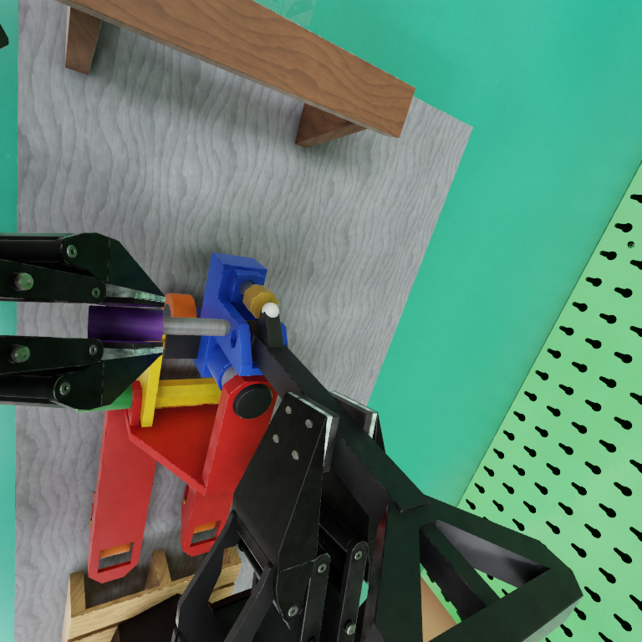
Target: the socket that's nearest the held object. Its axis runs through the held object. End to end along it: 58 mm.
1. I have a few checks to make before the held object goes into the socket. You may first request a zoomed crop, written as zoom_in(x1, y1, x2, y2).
zoom_in(160, 280, 270, 390)
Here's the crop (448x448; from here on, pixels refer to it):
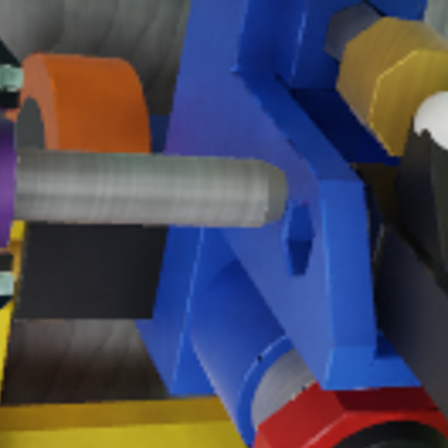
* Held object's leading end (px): (280, 194)
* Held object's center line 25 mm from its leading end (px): (57, 186)
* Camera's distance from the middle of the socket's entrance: 19.8 cm
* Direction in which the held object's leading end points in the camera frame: [0.87, 0.04, 0.49]
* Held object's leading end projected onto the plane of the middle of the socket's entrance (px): (308, 195)
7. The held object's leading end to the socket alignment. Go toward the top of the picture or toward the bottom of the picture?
Down
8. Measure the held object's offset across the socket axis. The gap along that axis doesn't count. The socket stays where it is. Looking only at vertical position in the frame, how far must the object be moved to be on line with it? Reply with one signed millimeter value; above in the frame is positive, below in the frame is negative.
-5 mm
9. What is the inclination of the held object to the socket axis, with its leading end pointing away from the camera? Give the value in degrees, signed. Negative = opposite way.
-4.2
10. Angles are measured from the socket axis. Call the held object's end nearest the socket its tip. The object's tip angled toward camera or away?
toward
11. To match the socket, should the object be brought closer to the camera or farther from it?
Farther
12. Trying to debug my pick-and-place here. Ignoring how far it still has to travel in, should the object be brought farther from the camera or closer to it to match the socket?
Farther
